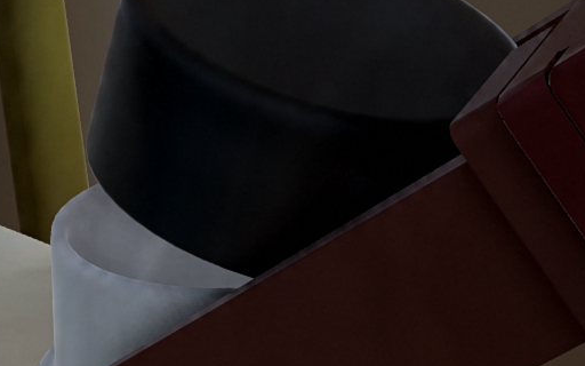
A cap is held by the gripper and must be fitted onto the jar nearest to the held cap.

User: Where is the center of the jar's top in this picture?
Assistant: (217,223)
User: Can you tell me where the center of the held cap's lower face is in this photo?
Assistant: (284,188)
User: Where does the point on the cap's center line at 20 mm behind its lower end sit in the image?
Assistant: (326,43)
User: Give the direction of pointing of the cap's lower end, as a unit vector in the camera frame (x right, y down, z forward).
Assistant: [-0.23, 0.85, 0.47]
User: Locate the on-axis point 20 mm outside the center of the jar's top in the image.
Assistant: (215,73)
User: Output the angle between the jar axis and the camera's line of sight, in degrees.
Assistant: 67°
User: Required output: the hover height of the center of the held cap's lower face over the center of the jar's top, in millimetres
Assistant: 7.2 mm
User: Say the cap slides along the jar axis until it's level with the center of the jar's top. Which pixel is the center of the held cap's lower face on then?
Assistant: (285,242)
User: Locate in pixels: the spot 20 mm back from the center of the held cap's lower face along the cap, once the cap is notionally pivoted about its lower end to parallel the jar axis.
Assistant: (284,33)
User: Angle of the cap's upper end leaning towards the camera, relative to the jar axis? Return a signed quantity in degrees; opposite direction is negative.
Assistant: 5
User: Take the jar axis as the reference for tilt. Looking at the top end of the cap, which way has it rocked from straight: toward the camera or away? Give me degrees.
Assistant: Toward the camera, 5°
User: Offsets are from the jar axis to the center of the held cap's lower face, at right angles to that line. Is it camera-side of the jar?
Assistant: Yes.
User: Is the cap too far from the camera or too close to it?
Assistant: Too close to the camera, by 6.2 mm.
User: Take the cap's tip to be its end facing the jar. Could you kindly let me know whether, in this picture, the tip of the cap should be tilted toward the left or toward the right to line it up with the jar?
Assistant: The tip should be tilted toward the right.
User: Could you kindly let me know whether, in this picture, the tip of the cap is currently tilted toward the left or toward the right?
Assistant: The tip is tilted toward the left.
